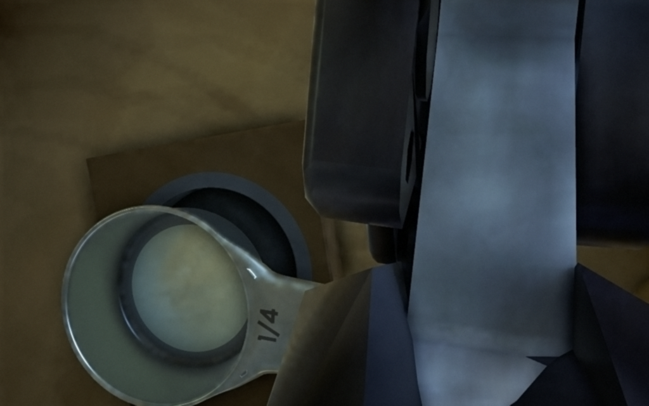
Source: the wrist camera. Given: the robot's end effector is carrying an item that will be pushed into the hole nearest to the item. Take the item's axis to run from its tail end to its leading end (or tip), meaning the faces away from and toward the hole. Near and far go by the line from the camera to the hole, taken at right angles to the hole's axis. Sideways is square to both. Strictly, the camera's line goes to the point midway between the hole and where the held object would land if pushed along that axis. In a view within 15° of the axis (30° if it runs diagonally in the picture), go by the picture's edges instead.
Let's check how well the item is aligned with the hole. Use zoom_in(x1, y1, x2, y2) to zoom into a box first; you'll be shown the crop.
zoom_in(30, 56, 380, 406)
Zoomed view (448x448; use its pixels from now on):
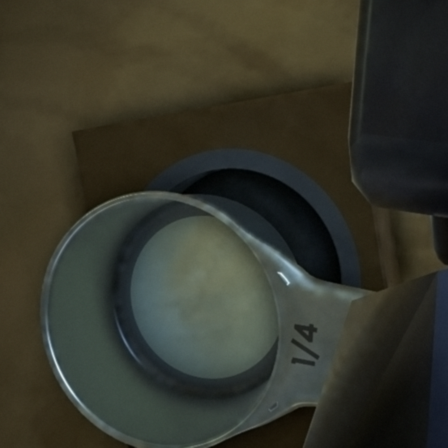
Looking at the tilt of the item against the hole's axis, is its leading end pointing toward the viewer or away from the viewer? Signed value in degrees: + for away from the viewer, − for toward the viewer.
0
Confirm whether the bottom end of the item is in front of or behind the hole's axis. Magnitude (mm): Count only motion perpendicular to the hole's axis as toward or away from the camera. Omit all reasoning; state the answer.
8.9 mm behind
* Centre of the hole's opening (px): (234, 279)
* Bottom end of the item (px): (207, 297)
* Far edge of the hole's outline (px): (147, 325)
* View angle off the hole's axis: 26°
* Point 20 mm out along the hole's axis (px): (198, 297)
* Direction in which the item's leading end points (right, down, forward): [0.19, -0.08, 0.98]
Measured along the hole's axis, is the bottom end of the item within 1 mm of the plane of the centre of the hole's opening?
Yes
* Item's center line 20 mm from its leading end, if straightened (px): (168, 318)
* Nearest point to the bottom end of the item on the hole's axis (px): (233, 279)
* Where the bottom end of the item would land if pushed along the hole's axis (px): (207, 297)
